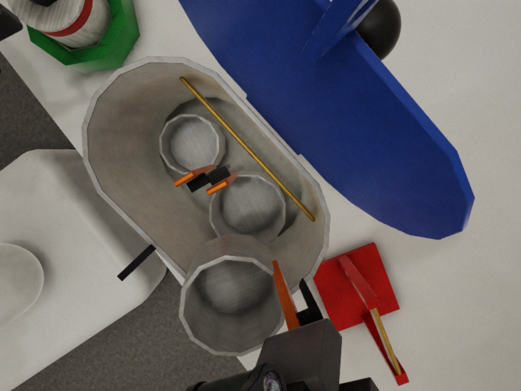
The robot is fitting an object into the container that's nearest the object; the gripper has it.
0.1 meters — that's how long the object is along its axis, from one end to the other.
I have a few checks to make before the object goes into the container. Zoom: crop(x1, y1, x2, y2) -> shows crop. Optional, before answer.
crop(80, 101, 370, 391)
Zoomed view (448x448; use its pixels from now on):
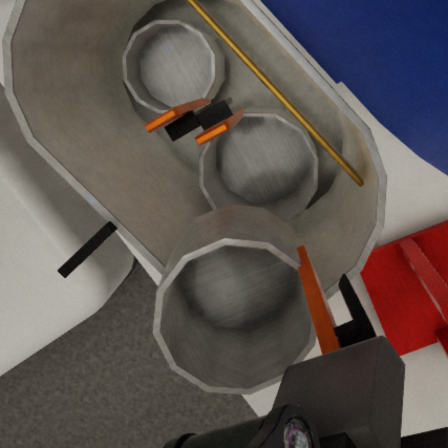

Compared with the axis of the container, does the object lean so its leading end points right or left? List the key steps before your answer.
Leading end at [238, 268]
50 mm back along its center line: [236, 346]
If it were straight, that would be at [218, 347]
The difference has a component of 18.2 px right
At about 3.97 px/mm, that's 18.2 / 3.97 = 4.6 mm
Its back end leans asin(4.6 / 50) = 5° that way, so its leading end points left
=> Left

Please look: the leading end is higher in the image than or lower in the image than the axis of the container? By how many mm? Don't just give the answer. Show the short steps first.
Leading end at [238, 268], container at [258, 172]
Gap along the axis ≈ 69.9 mm
Pushed straight in, it lands at [252, 212]
Its miss has a component of 40.1 px down in the image
Scale that way ≈ 1.99 px/mm
Offset = 40.1 / 1.99 = 20.2 mm
=> 20.2 mm lower

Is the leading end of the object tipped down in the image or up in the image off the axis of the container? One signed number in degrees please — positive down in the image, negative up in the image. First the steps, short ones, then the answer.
Leading end at [238, 268]
50 mm back along its center line: [236, 346]
If it were straight, that would be at [218, 347]
The difference has a component of 1.7 px up in the image
At about 3.69 px/mm, that's 1.7 / 3.69 = 0.5 mm
Its back end leans asin(0.5 / 50) = 1° that way, so its leading end points down in the image
=> 1

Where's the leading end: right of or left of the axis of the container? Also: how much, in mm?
2.8 mm left

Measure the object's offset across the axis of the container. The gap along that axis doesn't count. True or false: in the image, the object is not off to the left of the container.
False

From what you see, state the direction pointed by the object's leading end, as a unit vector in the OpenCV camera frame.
[-0.07, -0.14, 0.99]
